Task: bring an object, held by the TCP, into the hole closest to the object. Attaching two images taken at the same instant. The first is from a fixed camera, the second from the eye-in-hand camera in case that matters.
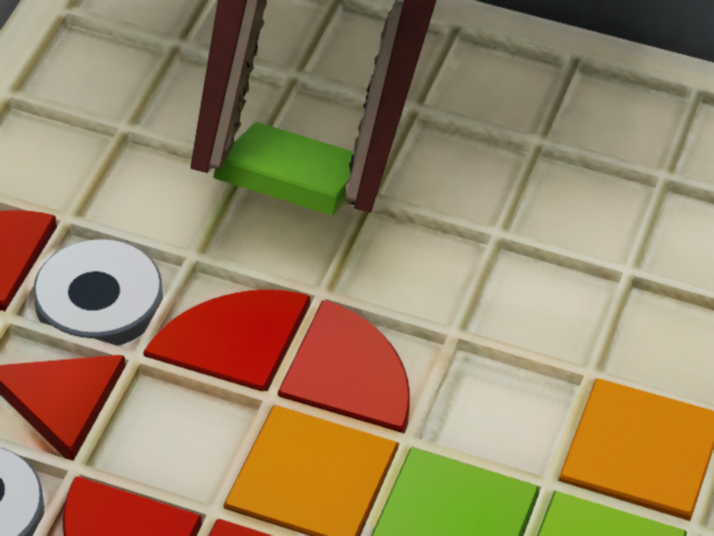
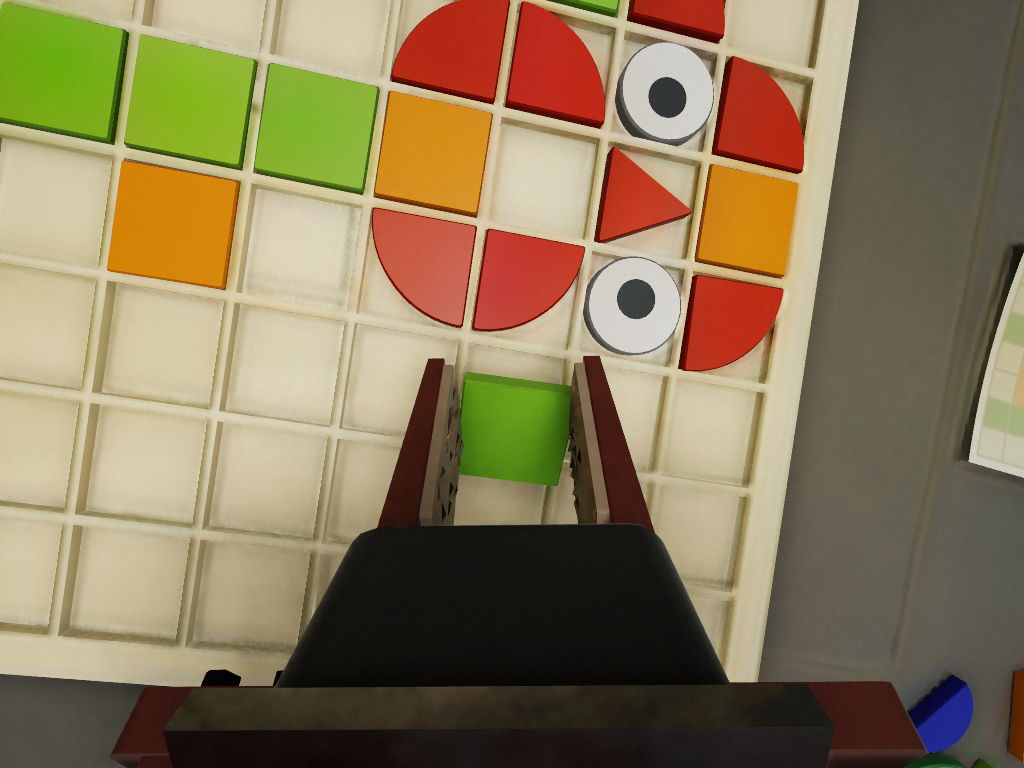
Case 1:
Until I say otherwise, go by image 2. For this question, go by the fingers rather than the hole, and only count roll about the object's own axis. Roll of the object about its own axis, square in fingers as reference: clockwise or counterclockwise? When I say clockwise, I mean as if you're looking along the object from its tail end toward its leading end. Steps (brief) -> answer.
Across its leading end, its midline runs from (459, 419) to (566, 433)
Square in the fingers, that would run from (459, 427) to (567, 426)
So it's rolled about 10° clockwise
Answer: clockwise
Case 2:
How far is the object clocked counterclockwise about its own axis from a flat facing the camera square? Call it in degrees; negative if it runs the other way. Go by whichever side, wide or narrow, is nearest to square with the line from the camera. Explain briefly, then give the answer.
Across its leading end, its midline runs from (459, 419) to (566, 433)
Square to the camera, that would run from (459, 426) to (567, 427)
So it's rolled about 8° clockwise
Answer: -8
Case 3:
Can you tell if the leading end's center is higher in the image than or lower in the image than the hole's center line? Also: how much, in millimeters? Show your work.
Leading end at (513, 426), hole at (509, 401)
Gap along the axis ≈ 8.9 mm
Pushed straight in, it lands at (508, 423)
Its miss has a component of 21.2 px toward the bottom of the picture
Scale that way ≈ 3.85 px/mm
Offset = 21.2 / 3.85 = 5.5 mm
Answer: 5.5 mm lower
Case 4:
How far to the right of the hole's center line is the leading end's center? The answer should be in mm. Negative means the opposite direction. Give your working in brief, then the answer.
Leading end at (513, 426), hole at (509, 401)
Gap along the axis ≈ 8.9 mm
Pushed straight in, it lands at (508, 423)
Its miss has a component of 1.0 px left
Scale that way ≈ 3.83 px/mm
Offset = 1.0 / 3.83 = 0.3 mm
Answer: -0.3
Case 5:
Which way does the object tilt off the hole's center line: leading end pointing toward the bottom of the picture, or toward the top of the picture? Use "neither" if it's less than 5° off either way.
up
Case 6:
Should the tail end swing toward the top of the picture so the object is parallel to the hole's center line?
yes
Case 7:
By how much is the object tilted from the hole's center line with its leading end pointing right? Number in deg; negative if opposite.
7
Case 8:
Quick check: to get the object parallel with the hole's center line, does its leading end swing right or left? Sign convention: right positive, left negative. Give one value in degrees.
-7
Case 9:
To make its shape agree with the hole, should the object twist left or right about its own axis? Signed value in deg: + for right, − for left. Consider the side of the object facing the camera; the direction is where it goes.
2
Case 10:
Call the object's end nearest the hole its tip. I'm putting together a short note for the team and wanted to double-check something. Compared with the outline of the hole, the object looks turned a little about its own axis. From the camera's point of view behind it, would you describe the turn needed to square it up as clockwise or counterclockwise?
Clockwise
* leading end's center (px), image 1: (290, 176)
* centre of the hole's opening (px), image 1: (283, 225)
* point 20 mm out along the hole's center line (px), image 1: (283, 157)
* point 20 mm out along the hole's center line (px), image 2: (520, 407)
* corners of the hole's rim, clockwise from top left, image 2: (467, 341), (567, 358), (550, 460), (451, 446)
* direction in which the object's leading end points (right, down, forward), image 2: [0.01, -0.46, 0.89]
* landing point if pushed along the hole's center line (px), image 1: (290, 206)
